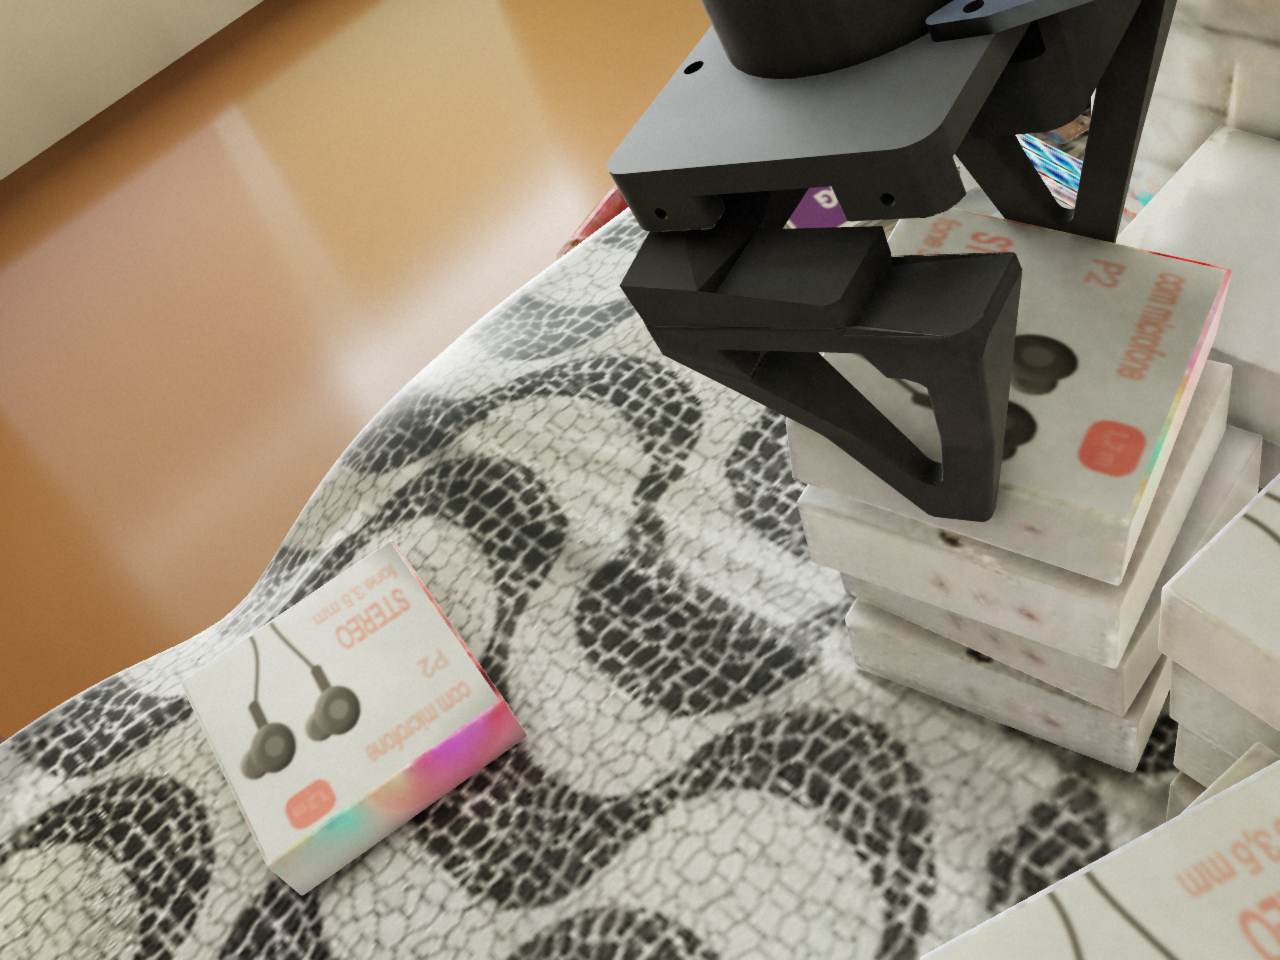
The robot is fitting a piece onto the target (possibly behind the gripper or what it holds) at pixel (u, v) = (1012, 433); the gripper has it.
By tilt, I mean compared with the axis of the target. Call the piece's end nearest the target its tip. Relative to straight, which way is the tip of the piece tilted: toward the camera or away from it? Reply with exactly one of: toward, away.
away

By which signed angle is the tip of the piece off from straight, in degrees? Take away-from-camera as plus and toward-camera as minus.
+3°

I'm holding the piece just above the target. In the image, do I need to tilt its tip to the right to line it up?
Yes

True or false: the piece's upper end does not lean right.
false

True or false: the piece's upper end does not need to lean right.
true

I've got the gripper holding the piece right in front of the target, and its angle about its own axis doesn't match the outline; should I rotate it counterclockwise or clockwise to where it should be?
Rotate it 3° clockwise.

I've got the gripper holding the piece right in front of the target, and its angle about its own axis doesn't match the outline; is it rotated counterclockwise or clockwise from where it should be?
It's rotated 3° counterclockwise from where it should be.

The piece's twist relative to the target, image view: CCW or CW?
CCW

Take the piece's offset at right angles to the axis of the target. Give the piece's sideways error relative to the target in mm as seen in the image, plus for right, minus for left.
-1 mm

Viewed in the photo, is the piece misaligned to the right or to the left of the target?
Left
